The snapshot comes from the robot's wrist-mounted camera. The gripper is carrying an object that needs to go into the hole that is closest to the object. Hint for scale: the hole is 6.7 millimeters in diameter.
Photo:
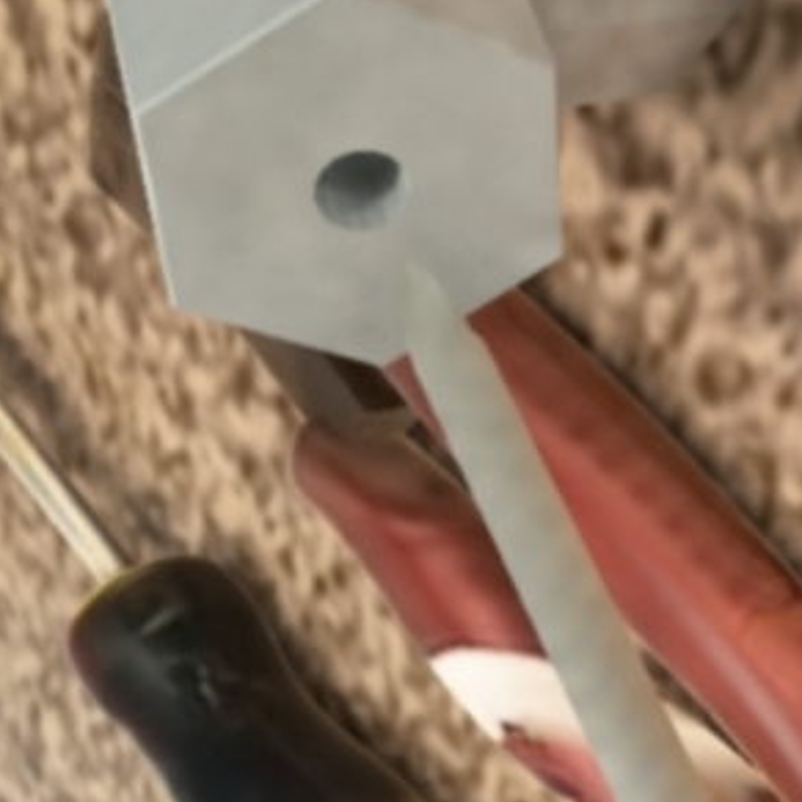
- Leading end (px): [406, 266]
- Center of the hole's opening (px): [362, 191]
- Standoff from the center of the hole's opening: 5 mm
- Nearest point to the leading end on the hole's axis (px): [375, 232]
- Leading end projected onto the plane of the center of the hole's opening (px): [393, 225]
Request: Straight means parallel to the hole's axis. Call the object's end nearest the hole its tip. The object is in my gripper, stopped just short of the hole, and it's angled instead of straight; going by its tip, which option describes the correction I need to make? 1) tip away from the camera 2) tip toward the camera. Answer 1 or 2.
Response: 1
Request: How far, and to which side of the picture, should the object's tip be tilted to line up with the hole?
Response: 6° to the right
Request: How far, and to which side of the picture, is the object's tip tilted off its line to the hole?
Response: 6° to the left
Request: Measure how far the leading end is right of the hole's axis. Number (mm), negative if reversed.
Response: +1
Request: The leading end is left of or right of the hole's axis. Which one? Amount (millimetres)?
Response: 1 mm right
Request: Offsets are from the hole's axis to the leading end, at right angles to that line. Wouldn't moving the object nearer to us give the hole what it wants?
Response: Yes
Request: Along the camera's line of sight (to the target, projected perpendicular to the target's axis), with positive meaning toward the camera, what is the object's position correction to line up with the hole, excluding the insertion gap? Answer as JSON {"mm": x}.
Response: {"mm": 3}
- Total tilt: 7°
